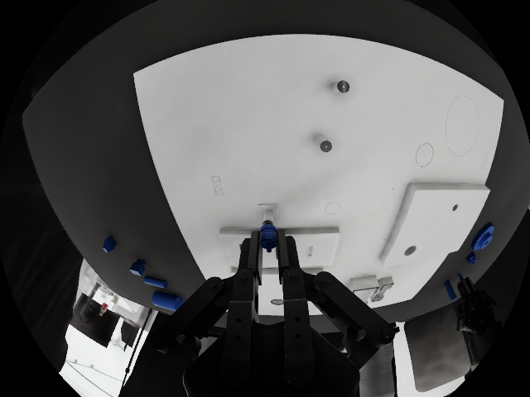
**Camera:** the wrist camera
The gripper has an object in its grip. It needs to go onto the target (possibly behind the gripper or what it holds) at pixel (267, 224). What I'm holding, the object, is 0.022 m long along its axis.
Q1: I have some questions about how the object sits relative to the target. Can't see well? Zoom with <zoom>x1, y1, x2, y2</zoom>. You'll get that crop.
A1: <zoom>230, 180, 330, 280</zoom>
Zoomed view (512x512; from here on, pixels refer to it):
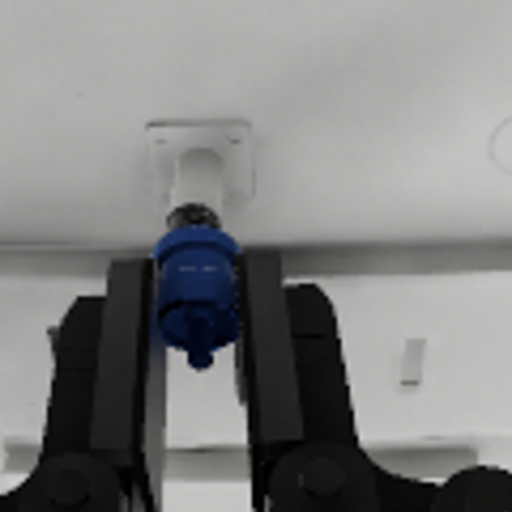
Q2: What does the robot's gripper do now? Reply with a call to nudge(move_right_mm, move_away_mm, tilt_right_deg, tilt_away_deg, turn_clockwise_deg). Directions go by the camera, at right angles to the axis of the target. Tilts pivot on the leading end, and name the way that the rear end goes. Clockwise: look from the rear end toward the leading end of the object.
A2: nudge(-1.0, -4.9, -5, -2, 0)
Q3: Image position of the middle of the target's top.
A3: (193, 225)
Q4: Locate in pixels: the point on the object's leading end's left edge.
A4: (151, 253)
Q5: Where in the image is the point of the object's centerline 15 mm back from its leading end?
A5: (197, 326)
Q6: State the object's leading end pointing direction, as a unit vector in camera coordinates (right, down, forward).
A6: [0.00, -0.59, 0.81]
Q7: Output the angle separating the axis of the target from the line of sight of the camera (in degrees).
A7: 41
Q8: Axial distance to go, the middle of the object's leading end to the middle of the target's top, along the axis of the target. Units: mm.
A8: 2 mm
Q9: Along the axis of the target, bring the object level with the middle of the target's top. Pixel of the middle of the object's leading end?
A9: (197, 248)
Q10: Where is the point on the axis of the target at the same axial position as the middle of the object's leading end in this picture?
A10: (193, 232)
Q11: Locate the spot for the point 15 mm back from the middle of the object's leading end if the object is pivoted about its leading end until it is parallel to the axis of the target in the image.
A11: (189, 323)
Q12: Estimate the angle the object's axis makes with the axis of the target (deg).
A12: 6
